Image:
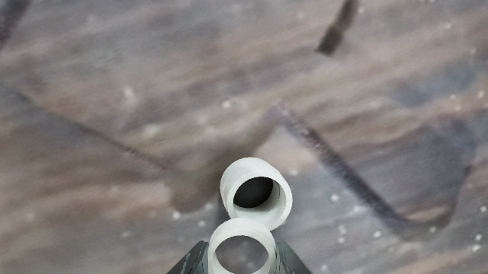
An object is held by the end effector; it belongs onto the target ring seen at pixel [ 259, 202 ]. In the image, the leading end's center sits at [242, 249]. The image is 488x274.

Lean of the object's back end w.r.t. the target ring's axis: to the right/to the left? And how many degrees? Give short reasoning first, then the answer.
Leading end at [242, 249]
10 mm back along its center line: [241, 262]
If it were straight, that would be at [246, 264]
The difference has a component of 4.5 px to the left
At about 3.41 px/mm, that's 4.5 / 3.41 = 1.3 mm
Its back end leans asin(1.3 / 10) = 7° that way, so its leading end points to the right
=> 7 degrees left
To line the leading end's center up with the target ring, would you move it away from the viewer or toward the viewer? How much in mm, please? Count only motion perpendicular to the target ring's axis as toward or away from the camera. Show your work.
Leading end at [242, 249], target ring at [259, 202]
Gap along the axis ≈ 3.2 mm
Pushed straight on, it lands at [240, 245]
Its miss has a component of 33.0 px away from the viewer
Scale that way ≈ 2.9 px/mm
Offset = 33.0 / 2.9 = 11.4 mm
=> 11.4 mm toward
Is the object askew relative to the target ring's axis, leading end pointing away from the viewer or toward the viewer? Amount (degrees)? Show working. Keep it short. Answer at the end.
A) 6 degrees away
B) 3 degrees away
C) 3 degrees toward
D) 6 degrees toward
Leading end at [242, 249]
10 mm back along its center line: [241, 262]
If it were straight, that would be at [246, 264]
The difference has a component of 3.5 px toward the viewer
At about 3.07 px/mm, that's 3.5 / 3.07 = 1.1 mm
Its back end leans asin(1.1 / 10) = 6° that way, so its leading end points away from the viewer
=> A
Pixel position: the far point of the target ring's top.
[270, 231]
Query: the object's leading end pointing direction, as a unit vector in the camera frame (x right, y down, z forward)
[0.03, -0.16, 0.99]
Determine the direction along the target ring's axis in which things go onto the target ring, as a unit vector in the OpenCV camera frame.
[-0.13, -0.22, 0.97]
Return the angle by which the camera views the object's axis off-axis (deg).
22
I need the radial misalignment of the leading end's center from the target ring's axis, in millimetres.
15.4
